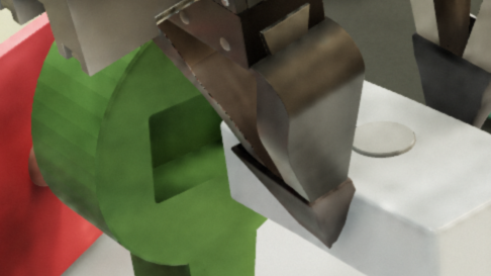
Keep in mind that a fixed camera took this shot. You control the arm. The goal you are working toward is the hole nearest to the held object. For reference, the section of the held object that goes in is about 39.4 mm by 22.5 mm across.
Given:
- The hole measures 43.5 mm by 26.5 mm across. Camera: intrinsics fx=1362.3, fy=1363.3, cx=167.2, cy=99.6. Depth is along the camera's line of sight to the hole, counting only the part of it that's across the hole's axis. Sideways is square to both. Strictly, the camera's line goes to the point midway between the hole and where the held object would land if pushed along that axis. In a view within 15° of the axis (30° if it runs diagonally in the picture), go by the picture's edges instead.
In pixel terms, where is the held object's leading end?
(282, 131)

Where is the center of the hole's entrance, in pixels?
(217, 132)

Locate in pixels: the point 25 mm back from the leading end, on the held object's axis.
(345, 163)

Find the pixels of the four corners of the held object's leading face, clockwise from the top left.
(216, 120), (335, 67), (343, 141), (228, 198)

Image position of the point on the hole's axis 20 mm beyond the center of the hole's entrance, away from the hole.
(267, 160)

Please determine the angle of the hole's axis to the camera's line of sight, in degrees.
46

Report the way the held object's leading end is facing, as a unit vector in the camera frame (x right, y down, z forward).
[-0.55, -0.29, 0.78]

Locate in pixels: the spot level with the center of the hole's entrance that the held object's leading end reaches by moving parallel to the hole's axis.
(245, 111)

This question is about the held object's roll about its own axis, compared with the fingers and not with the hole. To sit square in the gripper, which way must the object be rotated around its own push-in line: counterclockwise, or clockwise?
It must be rotated counterclockwise, by 10 degrees.

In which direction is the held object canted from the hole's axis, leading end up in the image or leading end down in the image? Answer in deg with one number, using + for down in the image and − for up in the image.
1

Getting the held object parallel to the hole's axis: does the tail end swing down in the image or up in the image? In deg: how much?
1° down

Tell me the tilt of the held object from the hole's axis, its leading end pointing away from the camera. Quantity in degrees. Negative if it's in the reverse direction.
5

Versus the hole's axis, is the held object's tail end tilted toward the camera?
yes

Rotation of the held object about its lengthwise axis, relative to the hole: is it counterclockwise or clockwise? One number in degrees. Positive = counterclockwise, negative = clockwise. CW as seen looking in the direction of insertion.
3

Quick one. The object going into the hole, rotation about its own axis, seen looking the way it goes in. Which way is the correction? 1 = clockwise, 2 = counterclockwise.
1

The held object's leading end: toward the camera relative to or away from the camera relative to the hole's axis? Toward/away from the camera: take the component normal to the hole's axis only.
away
